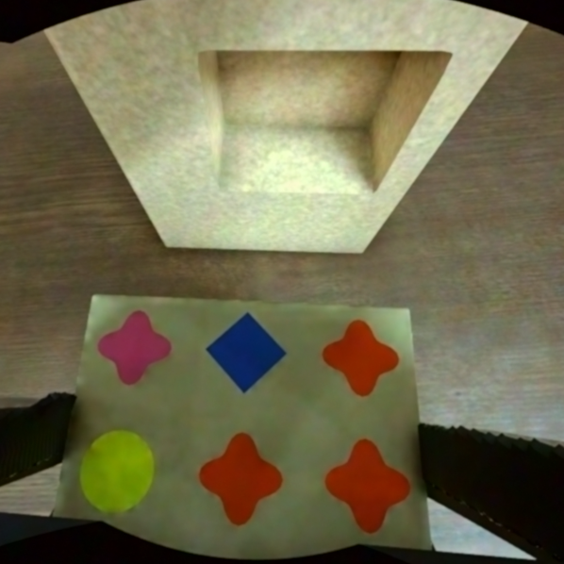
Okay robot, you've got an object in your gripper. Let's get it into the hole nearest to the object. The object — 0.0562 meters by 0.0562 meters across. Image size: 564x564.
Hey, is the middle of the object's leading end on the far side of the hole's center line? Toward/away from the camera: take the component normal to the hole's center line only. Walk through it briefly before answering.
Leading end at (248, 328), hole at (306, 139)
Gap along the axis ≈ 56.9 mm
Pushed straight in, it lands at (257, 135)
Its miss has a component of 4.9 px to the near side
Scale that way ≈ 2.37 px/mm
Offset = 4.9 / 2.37 = 2.1 mm
Final answer: No
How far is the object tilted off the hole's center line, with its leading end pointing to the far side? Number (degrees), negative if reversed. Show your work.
Leading end at (248, 328)
30 mm back along its center line: (242, 462)
If it were straight, that would be at (242, 462)
The difference has a component of 0.2 px to the near side
At about 0.8 px/mm, that's 0.2 / 0.8 = 0.2 mm
Its tail end leans asin(0.2 / 30) = 0° that way
Final answer: 0
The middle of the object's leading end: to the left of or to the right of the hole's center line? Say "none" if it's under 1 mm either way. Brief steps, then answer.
Leading end at (248, 328), hole at (306, 139)
Gap along the axis ≈ 56.9 mm
Pushed straight in, it lands at (257, 135)
Its miss has a component of 48.9 px left
Scale that way ≈ 3.45 px/mm
Offset = 48.9 / 3.45 = 14.2 mm
Final answer: Left
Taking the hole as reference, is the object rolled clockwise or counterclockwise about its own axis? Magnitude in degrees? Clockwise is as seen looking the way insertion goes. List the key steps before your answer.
Across its leading end, its midline runs from (137, 322) to (362, 334)
Matched to the hole, that would run from (137, 323) to (363, 333)
So it's rolled about 1° clockwise
Final answer: Clockwise, 1°
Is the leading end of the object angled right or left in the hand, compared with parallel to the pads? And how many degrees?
0°
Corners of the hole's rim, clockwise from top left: (195, 49), (457, 50), (374, 194), (218, 190)
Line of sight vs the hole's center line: 51°
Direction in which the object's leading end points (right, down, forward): [0.06, -0.95, 0.31]
